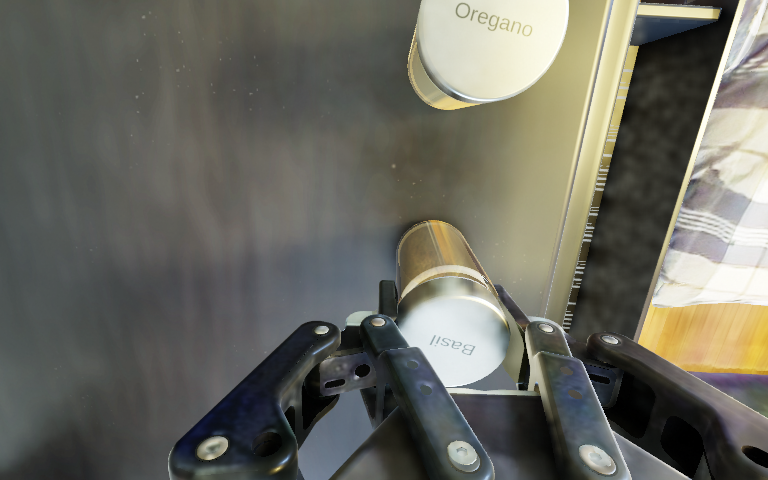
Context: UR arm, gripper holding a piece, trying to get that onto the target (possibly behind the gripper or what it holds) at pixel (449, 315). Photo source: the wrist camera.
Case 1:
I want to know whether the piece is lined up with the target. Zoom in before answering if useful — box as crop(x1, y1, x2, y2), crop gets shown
crop(330, 230, 510, 410)
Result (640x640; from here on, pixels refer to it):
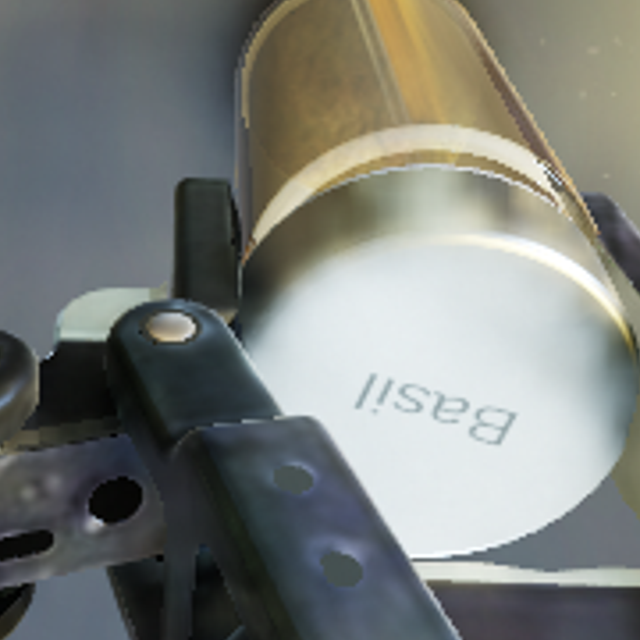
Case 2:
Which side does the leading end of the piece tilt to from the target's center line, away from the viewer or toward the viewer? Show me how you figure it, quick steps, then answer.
If it were straight, the piece would be seen about 32° from end-on
It's seen about 39° from end-on
Its rear end leans 39 - 32 = 7° away from the viewer, so its leading end points toward the viewer
Final answer: Toward
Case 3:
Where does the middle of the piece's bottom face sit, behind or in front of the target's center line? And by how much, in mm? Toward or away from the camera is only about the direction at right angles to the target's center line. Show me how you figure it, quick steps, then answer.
Leading end at [415, 328], target at [424, 303]
Gap along the axis ≈ 4.3 mm
Pushed straight on, it lands at [410, 308]
Its miss has a component of 2.1 px away from the viewer
Scale that way ≈ 7.45 px/mm
Offset = 2.1 / 7.45 = 0.3 mm
Final answer: 0.3 mm behind
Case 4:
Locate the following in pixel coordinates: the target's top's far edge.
[465, 451]
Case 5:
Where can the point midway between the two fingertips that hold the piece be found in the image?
[385, 244]
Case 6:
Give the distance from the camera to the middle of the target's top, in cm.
15.8 cm
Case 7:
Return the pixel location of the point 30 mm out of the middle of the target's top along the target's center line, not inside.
[470, 461]
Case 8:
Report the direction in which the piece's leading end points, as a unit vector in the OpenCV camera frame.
[0.00, -0.42, 0.91]
